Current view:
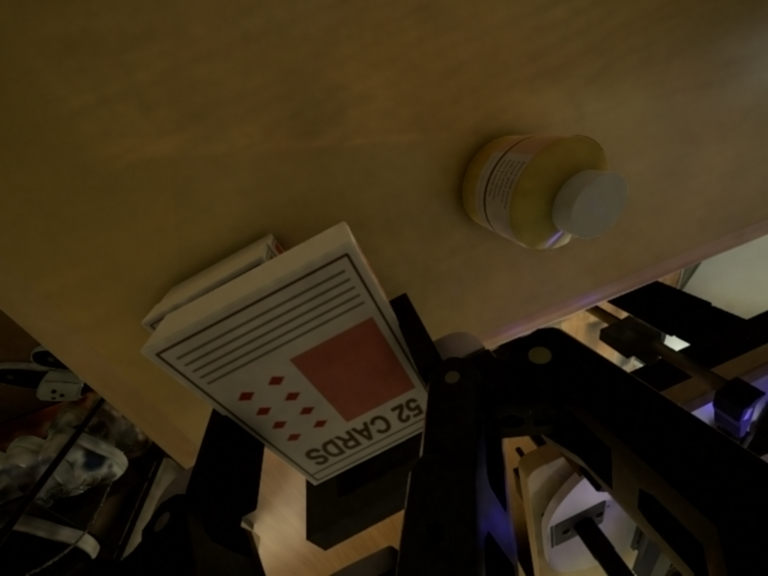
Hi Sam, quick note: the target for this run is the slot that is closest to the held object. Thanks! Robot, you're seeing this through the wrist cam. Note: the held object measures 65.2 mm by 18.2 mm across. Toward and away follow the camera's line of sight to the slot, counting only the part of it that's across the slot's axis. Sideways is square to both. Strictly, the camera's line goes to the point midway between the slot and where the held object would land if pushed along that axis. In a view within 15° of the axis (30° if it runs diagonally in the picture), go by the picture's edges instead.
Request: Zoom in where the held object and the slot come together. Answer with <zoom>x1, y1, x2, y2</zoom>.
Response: <zoom>220, 196, 600, 576</zoom>
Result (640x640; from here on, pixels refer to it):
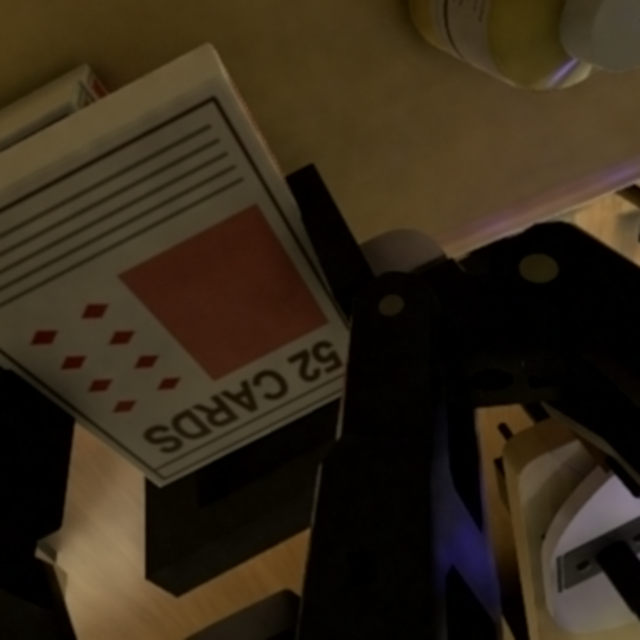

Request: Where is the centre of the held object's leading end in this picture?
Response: x=266, y=399

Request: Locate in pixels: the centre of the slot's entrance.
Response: x=286, y=430

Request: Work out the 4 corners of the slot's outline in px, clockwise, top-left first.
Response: x=193, y=450, x=366, y=357, x=390, y=408, x=198, y=510

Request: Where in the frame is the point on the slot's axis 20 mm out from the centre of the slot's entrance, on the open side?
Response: x=259, y=398

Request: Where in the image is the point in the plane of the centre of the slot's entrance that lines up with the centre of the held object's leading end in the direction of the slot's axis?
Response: x=312, y=453

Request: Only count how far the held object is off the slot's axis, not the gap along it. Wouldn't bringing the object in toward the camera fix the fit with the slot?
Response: No

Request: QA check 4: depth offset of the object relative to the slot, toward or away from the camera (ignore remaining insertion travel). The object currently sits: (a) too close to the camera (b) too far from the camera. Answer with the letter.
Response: a

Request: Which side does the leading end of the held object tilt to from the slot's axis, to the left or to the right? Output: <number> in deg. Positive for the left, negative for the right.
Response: 0

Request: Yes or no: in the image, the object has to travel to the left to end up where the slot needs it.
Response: Yes

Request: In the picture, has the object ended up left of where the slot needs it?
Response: No

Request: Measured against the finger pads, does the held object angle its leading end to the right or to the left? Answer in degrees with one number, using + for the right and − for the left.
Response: 0

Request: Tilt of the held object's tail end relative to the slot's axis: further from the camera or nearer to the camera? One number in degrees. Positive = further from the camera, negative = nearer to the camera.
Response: -1

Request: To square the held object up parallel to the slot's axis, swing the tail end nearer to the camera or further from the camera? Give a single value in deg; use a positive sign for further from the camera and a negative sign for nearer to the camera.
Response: 1
